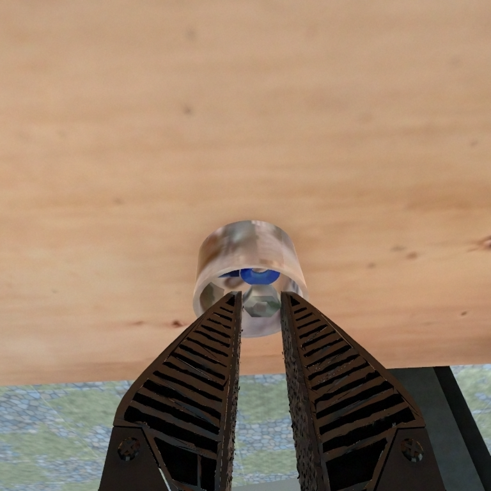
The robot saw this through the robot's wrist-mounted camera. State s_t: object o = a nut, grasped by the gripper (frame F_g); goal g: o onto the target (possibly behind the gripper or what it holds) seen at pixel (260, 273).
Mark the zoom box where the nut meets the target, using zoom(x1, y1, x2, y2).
zoom(210, 200, 340, 330)
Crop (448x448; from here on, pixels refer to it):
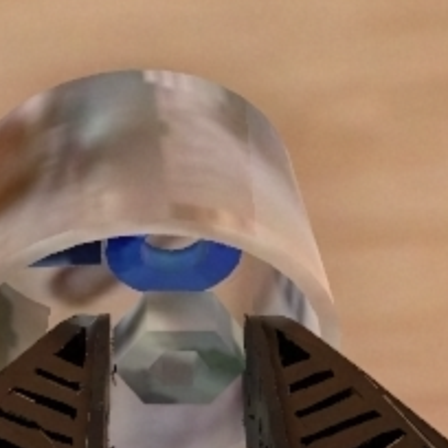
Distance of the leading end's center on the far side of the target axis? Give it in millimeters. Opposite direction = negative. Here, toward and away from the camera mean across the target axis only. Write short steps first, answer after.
Leading end at x=177, y=329, target at x=173, y=251
Gap along the axis ≈ 19.1 mm
Pushed straight on, it lands at x=169, y=196
Its miss has a component of 55.8 px to the near side
Scale that way ≈ 6.23 px/mm
Offset = 55.8 / 6.23 = 9.0 mm
So: -9.0
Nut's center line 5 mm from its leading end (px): x=179, y=368
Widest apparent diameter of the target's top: 137 px
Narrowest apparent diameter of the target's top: 94 px
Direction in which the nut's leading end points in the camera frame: [0.00, -0.66, 0.75]
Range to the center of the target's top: 14.9 cm
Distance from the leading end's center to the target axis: 9.0 mm
